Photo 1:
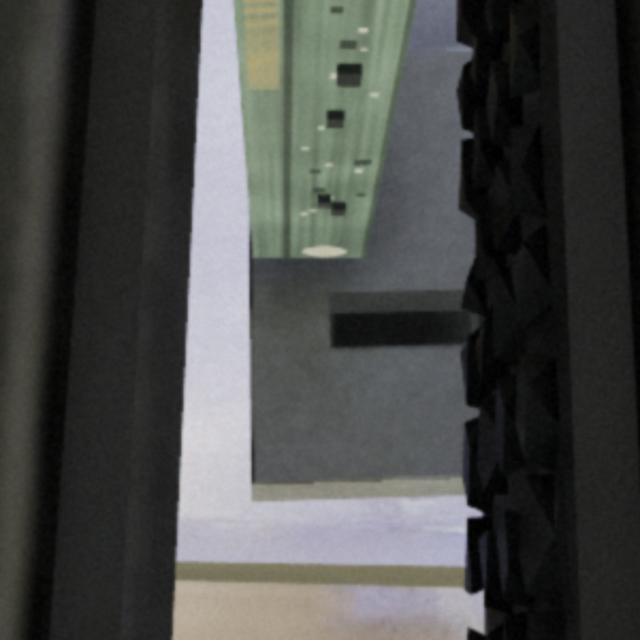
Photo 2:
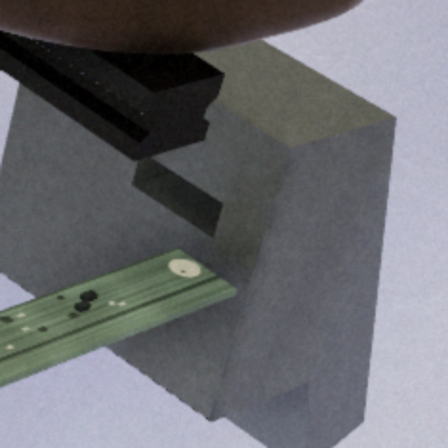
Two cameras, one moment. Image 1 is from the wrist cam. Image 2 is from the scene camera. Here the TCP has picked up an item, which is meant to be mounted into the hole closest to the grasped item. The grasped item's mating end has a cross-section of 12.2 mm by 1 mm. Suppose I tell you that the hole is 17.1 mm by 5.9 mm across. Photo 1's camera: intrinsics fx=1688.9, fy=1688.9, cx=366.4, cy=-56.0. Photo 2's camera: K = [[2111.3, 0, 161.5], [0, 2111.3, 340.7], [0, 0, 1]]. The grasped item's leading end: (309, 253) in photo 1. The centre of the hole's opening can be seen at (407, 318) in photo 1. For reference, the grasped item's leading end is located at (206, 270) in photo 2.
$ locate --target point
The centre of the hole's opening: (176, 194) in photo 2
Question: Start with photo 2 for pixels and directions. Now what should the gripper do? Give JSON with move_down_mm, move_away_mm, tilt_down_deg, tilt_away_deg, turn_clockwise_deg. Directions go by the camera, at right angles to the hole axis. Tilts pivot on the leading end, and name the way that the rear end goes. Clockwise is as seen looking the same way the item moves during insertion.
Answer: {"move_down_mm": -12.1, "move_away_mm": 3.5, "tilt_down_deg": -1, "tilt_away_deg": 0, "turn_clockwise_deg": -2}
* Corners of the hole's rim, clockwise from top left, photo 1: (328, 292), (484, 289), (487, 343), (330, 347)
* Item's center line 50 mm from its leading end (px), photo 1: (317, 115)
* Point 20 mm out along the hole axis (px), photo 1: (425, 282)
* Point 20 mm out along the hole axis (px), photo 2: (84, 221)
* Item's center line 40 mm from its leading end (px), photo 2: (15, 342)
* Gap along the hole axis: 2.7 mm
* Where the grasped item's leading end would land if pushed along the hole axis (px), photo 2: (217, 267)
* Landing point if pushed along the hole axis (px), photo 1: (308, 258)
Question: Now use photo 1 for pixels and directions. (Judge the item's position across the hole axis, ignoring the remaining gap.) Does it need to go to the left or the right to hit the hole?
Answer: right
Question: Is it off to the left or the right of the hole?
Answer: left
